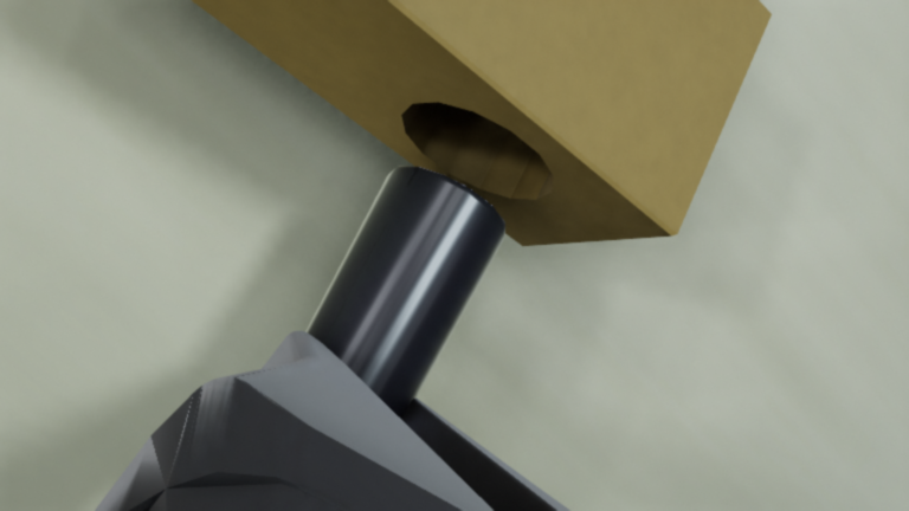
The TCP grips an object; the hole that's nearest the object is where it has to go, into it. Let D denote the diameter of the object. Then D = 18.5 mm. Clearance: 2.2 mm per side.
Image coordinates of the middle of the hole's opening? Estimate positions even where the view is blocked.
(476, 153)

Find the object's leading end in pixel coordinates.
(448, 201)

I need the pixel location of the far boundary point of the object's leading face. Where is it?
(439, 220)

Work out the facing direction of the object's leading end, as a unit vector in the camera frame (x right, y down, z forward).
[0.45, -0.85, 0.28]

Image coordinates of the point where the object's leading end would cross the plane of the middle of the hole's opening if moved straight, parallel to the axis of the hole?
(466, 166)

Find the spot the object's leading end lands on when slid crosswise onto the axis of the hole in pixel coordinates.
(457, 190)

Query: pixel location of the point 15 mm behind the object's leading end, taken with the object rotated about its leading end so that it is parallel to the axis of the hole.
(400, 294)

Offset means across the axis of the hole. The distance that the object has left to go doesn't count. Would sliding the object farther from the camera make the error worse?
Yes

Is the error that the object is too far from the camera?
Yes

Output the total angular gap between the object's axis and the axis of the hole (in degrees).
1
